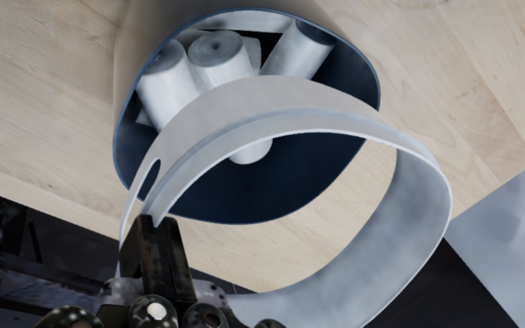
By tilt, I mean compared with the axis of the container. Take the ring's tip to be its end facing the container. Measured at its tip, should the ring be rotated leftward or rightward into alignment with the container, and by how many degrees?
Rightward, 4°
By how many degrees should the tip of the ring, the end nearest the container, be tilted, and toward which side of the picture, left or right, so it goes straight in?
4° to the right
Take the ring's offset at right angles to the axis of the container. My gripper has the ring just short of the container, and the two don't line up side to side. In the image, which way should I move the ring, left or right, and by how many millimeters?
Right, 4.4 mm
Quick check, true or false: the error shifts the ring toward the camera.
False
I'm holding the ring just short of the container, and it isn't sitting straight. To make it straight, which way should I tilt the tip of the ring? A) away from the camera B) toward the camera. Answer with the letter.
B
